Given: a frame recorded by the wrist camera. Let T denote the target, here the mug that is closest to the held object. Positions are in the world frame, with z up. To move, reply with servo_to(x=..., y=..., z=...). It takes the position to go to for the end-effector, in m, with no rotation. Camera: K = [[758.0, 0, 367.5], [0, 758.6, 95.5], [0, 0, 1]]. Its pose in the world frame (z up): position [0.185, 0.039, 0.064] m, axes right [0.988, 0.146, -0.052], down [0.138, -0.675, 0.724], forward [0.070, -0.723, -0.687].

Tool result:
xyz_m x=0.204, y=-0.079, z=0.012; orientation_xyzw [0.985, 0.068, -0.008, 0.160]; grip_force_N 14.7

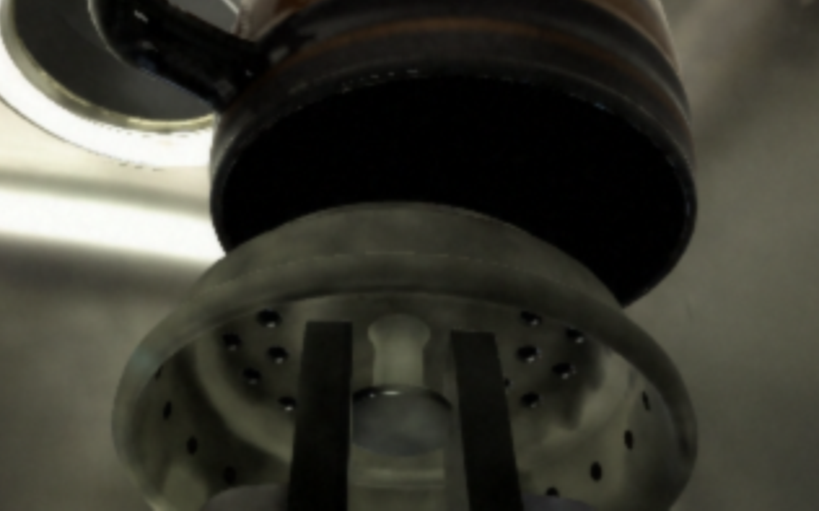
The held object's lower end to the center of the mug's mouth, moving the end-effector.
servo_to(x=0.211, y=-0.073, z=-0.004)

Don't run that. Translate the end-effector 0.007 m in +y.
servo_to(x=0.204, y=-0.072, z=0.012)
